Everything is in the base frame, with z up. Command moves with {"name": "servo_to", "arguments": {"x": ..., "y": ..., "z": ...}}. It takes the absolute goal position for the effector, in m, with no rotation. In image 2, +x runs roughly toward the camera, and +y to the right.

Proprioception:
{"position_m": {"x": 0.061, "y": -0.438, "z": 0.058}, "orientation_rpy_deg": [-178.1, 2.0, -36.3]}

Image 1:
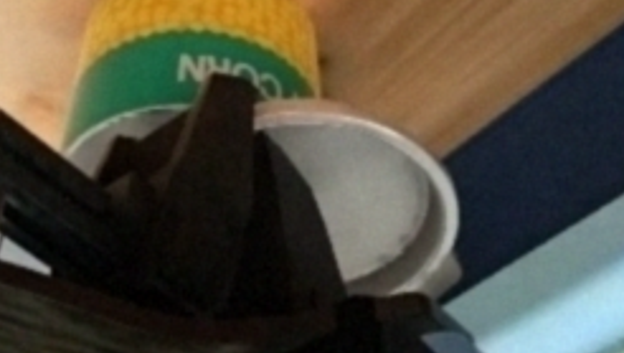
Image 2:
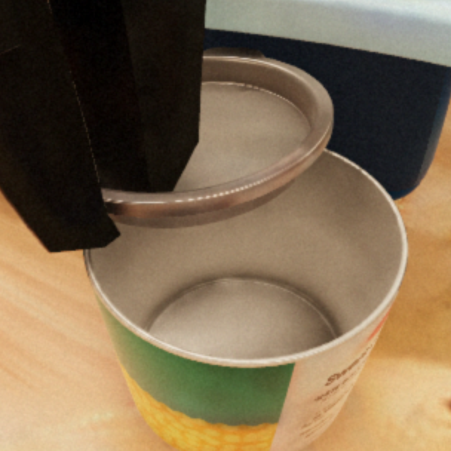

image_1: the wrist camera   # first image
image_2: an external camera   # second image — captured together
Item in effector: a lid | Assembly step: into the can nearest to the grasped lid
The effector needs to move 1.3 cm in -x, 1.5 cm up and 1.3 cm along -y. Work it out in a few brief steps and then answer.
Now at {"x": 0.061, "y": -0.438, "z": 0.058}
Move by {"x": -0.013, "y": -0.013, "z": 0.015}
x: 0.061 - 0.013 = 0.048
y: -0.438 - 0.013 = -0.451
z: 0.058 + 0.015 = 0.073
Answer: {"name": "servo_to", "arguments": {"x": 0.048, "y": -0.451, "z": 0.073}}

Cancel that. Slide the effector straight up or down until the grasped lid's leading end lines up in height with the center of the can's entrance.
{"name": "servo_to", "arguments": {"x": 0.061, "y": -0.438, "z": 0.055}}

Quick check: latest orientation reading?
[-178.1, 2.0, -36.3]
